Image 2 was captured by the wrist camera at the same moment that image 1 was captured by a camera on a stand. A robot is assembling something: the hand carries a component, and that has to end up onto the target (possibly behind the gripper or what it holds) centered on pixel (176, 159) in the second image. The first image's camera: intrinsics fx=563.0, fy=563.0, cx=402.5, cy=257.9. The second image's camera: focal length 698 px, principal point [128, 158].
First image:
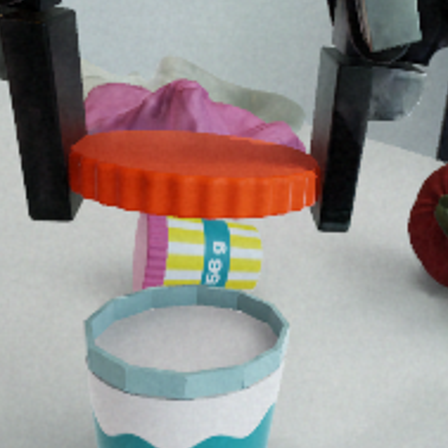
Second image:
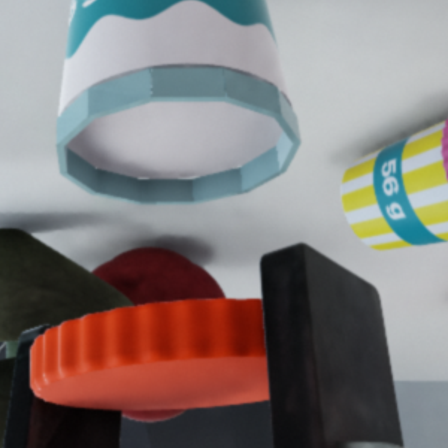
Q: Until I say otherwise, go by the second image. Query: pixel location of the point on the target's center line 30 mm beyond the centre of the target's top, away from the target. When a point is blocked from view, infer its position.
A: [186, 317]
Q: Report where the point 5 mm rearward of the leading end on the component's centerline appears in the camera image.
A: [188, 370]
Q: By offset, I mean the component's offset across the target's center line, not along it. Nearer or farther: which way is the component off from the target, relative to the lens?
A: Farther
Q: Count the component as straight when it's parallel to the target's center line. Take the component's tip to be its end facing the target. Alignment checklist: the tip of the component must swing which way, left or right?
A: right
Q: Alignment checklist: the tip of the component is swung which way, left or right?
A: left
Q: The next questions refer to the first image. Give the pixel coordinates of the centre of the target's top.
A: [192, 322]
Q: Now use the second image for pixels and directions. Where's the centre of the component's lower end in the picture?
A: [186, 339]
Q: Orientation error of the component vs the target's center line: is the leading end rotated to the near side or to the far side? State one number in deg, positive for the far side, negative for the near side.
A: 0
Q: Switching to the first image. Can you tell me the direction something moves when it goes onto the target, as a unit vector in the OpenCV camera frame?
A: [-0.16, 0.93, 0.33]
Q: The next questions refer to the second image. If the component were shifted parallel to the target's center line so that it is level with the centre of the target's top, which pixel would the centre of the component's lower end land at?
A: [175, 162]
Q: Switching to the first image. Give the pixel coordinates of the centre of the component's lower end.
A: [202, 186]
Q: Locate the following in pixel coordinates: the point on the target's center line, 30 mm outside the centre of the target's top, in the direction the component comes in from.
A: [197, 201]
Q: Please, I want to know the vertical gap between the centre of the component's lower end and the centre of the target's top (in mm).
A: 33 mm
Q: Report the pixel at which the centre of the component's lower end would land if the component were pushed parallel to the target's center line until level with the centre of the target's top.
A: [196, 321]
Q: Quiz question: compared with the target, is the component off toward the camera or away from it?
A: Away from it
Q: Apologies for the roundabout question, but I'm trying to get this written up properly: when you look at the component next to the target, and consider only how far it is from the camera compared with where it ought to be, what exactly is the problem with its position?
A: It's too far from the camera
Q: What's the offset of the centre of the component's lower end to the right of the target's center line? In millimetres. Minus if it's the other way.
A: 1
